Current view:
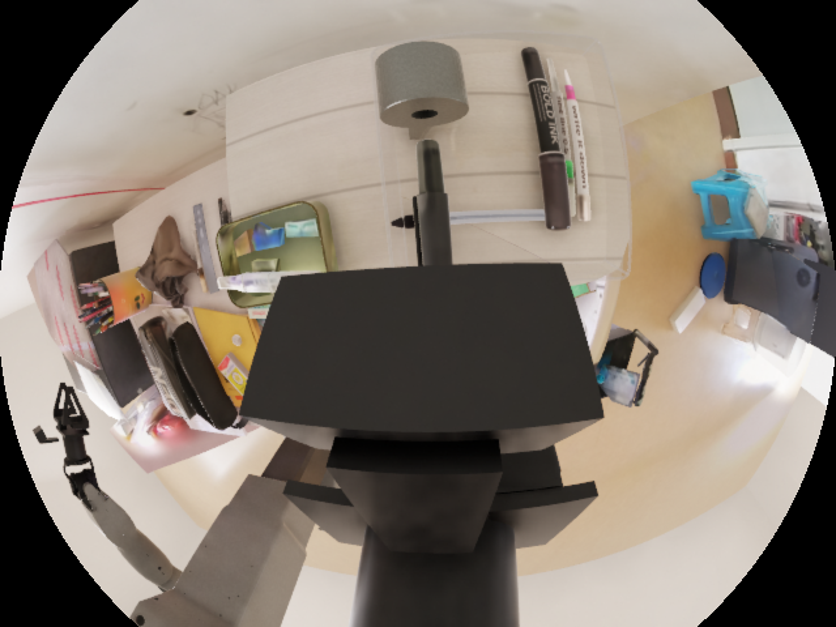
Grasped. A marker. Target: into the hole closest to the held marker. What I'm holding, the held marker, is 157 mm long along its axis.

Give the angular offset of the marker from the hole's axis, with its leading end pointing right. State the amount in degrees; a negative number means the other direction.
1
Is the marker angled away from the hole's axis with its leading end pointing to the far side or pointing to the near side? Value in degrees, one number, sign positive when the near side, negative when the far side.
-6
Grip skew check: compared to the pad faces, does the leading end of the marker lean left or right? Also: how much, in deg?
left, 2°
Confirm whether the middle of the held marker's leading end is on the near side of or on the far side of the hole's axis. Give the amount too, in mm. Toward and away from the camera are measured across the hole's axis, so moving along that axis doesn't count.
far side, 7.1 mm
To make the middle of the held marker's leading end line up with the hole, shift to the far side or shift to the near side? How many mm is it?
near side, 7.1 mm
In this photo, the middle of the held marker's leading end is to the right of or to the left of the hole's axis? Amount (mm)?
left, 0.5 mm
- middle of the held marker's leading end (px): (426, 141)
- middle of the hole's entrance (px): (424, 114)
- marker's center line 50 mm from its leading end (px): (434, 227)
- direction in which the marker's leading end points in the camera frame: [-0.08, -0.97, -0.21]
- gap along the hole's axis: 14.3 mm
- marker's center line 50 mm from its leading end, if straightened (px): (436, 227)
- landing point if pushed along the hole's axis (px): (424, 118)
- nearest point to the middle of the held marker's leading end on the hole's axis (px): (427, 138)
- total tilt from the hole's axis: 6°
